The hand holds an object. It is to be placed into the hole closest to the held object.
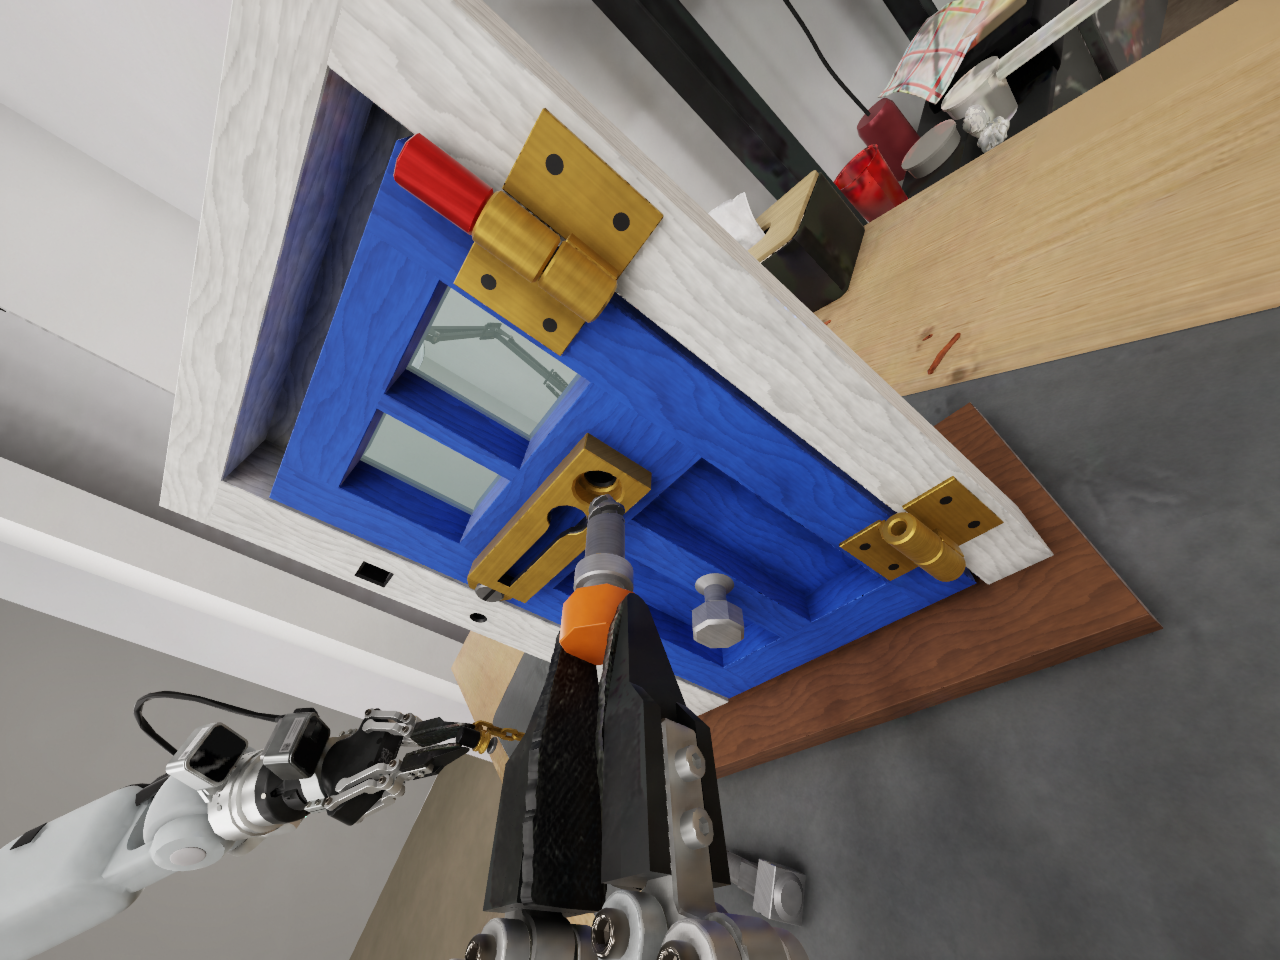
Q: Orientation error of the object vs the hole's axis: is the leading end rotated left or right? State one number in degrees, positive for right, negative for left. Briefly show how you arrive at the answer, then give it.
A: Leading end at (607,495)
50 mm back along its center line: (602,627)
If it were straight, that would be at (589,625)
The difference has a component of 13.1 px right
At about 3.79 px/mm, that's 13.1 / 3.79 = 3.5 mm
Its tail end leans asin(3.5 / 50) = 4° that way, so its leading end points left
Final answer: -4
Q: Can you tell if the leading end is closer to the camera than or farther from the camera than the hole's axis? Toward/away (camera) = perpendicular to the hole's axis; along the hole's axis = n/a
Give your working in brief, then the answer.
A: Leading end at (607,495), hole at (598,489)
Gap along the axis ≈ 12.2 mm
Pushed straight in, it lands at (610,472)
Its miss has a component of 19.2 px closer to the camera
Scale that way ≈ 2.04 px/mm
Offset = 19.2 / 2.04 = 9.4 mm
Final answer: Closer
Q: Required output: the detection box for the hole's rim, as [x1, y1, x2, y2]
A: [574, 471, 622, 507]
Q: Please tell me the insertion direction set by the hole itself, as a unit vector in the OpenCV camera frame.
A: [0.05, -0.66, 0.75]
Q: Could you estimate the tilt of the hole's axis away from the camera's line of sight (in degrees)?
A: 43°
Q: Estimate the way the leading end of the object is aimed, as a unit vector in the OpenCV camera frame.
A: [-0.02, -0.68, 0.74]
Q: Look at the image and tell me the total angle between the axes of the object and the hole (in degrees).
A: 4°
